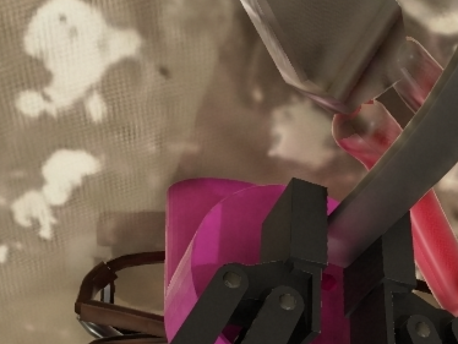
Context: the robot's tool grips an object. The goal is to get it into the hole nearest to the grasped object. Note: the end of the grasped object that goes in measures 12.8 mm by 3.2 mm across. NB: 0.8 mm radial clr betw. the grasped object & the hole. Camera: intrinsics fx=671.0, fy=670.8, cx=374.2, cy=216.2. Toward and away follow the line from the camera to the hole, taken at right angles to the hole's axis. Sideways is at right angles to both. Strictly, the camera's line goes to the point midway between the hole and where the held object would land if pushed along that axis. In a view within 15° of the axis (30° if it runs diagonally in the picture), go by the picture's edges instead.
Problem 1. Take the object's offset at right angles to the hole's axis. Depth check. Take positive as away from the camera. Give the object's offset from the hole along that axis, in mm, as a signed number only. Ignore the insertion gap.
-3.2
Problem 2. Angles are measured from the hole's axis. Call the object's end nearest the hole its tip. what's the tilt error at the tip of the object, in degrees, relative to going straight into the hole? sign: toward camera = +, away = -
-7°
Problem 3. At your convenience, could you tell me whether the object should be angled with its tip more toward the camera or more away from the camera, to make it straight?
Toward
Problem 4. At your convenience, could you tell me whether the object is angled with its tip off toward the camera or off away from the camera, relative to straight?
Away
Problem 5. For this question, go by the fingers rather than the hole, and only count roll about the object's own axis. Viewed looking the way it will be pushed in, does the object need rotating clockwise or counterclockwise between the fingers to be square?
counterclockwise
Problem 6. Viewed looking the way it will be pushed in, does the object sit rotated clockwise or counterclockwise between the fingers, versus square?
clockwise
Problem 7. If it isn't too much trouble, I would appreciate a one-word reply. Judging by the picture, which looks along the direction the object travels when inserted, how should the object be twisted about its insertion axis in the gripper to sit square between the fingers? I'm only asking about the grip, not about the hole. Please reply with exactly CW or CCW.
CCW
